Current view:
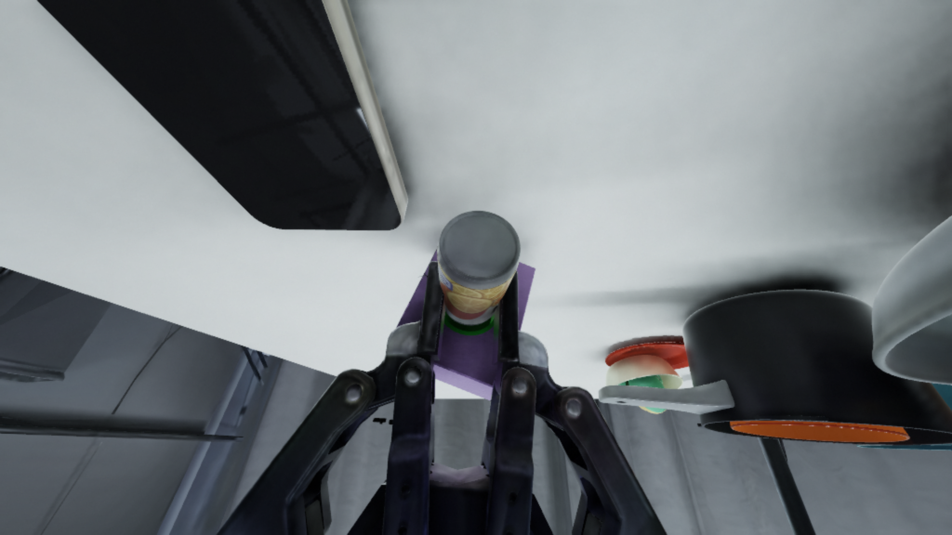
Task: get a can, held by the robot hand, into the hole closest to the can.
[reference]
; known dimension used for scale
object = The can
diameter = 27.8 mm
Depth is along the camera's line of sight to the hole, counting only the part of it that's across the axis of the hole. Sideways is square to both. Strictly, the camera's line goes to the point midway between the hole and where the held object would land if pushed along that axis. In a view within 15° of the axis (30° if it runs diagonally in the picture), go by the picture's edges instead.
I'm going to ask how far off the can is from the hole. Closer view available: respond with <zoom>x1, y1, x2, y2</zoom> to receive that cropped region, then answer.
<zoom>370, 200, 560, 390</zoom>
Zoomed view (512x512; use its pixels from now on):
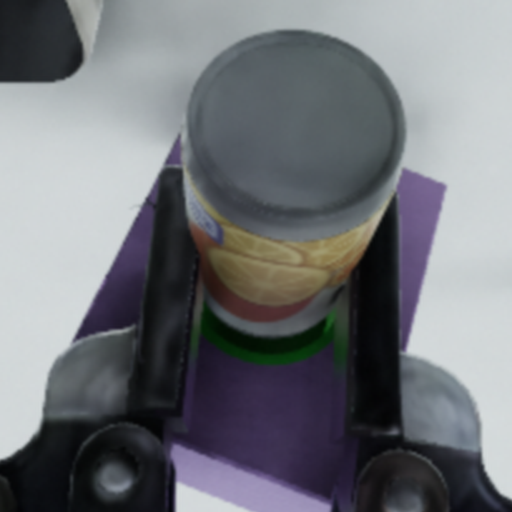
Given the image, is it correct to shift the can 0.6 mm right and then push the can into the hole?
No. Swing the can's back end 5.0° right and 8.4° farther from the camera, pivoting on its leading end. Then make that move, and slide it straight in.
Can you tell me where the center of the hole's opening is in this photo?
(267, 278)
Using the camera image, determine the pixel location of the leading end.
(270, 264)
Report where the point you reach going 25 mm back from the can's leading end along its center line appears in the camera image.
(281, 206)
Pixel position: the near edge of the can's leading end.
(238, 332)
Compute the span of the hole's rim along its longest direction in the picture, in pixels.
155
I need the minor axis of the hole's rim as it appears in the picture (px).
140
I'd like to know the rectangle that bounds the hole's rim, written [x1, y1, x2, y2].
[189, 211, 342, 354]
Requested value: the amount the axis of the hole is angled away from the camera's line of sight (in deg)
26.9
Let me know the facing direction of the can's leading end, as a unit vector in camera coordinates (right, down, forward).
[-0.08, 0.44, 0.90]
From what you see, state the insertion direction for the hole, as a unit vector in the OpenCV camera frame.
[-0.22, 0.51, 0.83]
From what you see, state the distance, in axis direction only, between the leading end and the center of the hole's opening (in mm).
6.4
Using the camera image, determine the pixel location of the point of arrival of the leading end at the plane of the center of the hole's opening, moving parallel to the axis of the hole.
(263, 279)
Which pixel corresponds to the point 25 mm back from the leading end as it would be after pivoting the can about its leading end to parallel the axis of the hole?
(304, 193)
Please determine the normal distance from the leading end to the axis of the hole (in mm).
0.7
